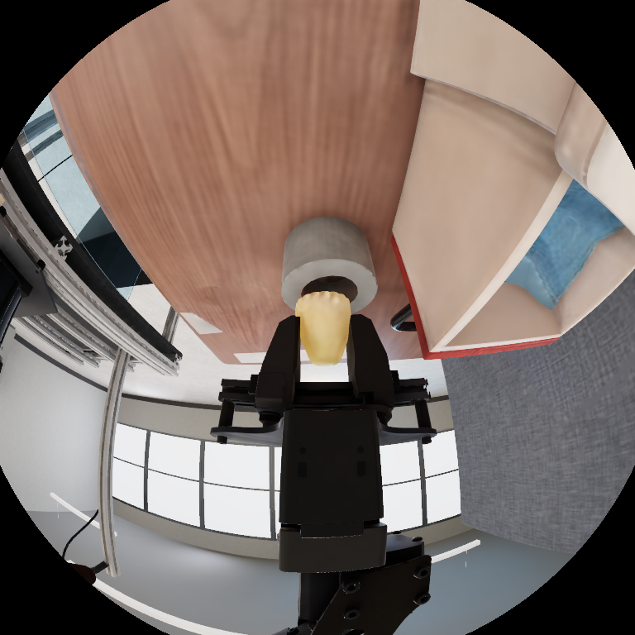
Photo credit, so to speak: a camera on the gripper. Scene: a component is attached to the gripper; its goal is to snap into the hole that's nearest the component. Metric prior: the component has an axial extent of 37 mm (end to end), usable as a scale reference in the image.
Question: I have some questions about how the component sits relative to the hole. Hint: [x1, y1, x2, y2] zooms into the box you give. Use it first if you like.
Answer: [280, 230, 430, 380]
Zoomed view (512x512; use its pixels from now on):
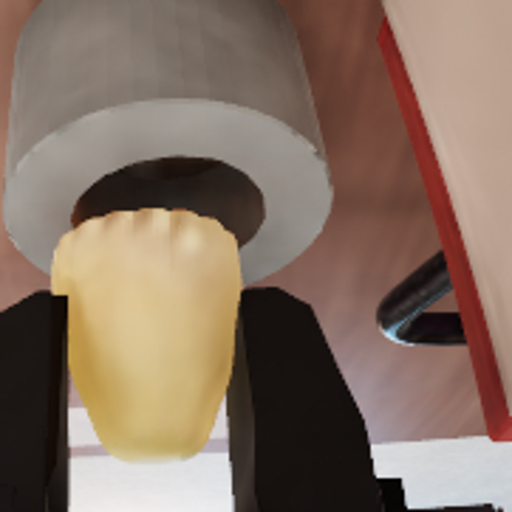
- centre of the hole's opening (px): (168, 217)
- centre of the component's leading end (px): (146, 250)
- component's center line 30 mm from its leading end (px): (150, 418)
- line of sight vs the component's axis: 61.3 deg
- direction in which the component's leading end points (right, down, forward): [-0.01, -0.90, 0.43]
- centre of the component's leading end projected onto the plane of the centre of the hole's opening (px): (145, 231)
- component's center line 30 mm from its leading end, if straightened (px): (154, 411)
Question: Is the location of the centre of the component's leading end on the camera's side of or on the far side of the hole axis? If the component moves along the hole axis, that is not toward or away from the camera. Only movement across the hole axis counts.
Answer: far side
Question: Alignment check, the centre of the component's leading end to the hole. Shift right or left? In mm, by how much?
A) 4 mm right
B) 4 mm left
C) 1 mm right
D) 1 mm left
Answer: A
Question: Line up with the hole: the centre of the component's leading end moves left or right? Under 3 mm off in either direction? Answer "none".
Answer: right
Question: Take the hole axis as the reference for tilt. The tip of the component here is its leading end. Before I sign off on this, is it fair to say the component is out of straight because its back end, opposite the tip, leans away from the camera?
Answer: Yes
